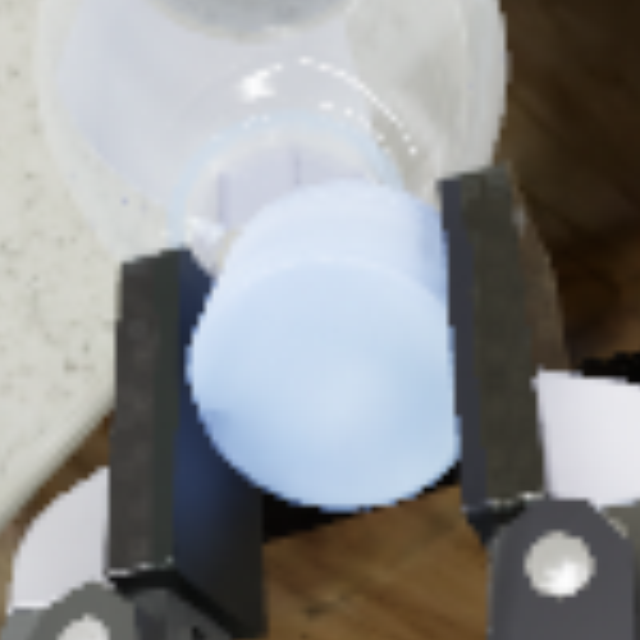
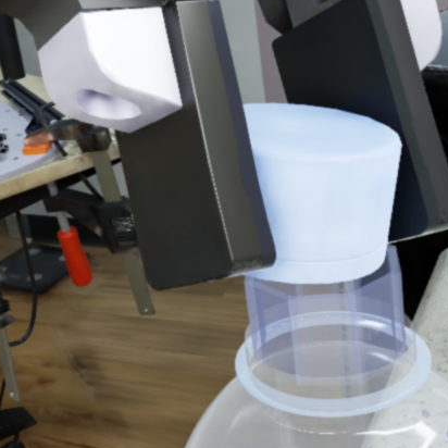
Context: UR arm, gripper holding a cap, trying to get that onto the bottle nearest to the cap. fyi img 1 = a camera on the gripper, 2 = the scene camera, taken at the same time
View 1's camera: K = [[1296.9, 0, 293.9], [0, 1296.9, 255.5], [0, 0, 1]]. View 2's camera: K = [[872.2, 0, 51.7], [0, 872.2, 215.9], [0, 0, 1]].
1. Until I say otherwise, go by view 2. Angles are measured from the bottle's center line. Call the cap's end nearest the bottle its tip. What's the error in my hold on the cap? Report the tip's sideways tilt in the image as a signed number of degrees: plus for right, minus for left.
-12°

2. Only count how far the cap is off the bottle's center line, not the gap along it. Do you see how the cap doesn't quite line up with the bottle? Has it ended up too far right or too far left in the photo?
It's ended up too far left.

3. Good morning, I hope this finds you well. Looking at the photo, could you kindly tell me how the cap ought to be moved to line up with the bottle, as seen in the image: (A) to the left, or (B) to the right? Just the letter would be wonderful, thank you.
B

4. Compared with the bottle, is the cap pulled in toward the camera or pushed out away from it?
Pulled in

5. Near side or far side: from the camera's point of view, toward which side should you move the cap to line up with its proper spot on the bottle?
Far side

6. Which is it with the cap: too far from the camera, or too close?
Too close to the camera, 3 mm.
